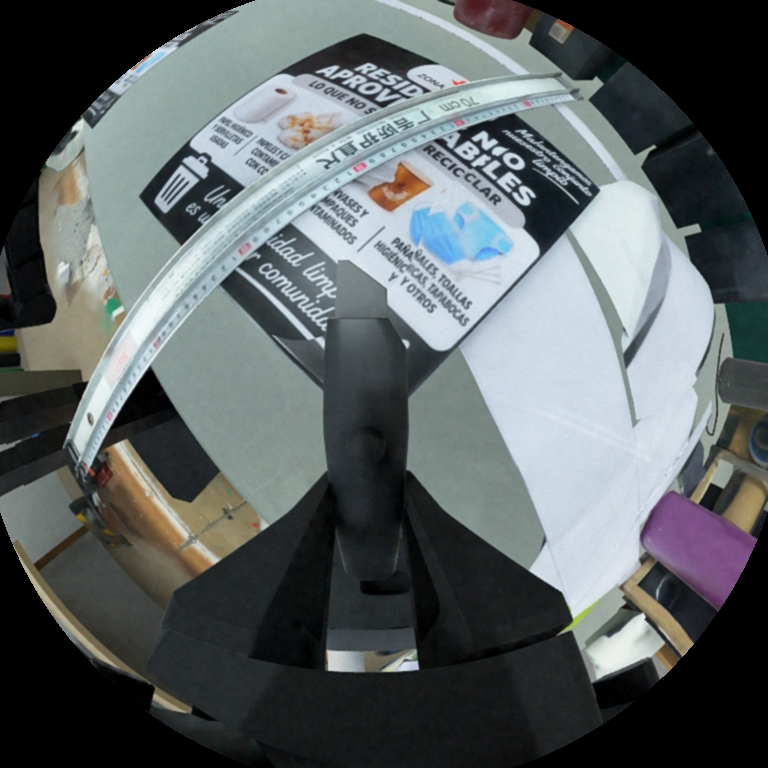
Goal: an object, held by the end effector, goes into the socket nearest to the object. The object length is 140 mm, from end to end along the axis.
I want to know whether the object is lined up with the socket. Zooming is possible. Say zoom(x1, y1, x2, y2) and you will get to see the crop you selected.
zoom(280, 370, 560, 650)
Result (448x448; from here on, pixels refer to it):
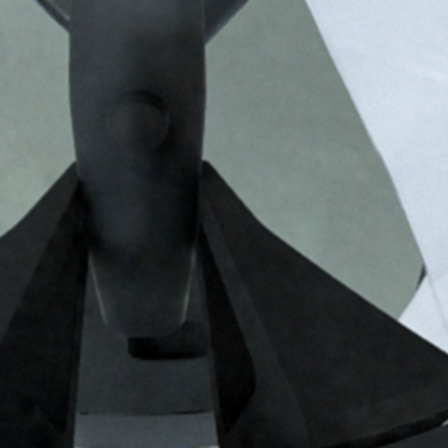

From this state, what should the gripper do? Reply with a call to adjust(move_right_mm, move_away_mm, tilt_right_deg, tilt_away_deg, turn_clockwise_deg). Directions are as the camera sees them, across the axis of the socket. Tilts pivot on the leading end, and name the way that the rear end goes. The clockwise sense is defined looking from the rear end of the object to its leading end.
adjust(8.3, 7.0, 0, 14, 0)
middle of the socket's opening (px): [169, 340]
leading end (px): [144, 324]
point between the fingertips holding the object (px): [141, 179]
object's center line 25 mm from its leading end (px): [143, 282]
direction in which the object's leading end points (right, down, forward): [-0.02, 0.93, 0.36]
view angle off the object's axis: 30.0 degrees
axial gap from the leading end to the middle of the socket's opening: 16.0 mm
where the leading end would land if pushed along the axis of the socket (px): [145, 354]
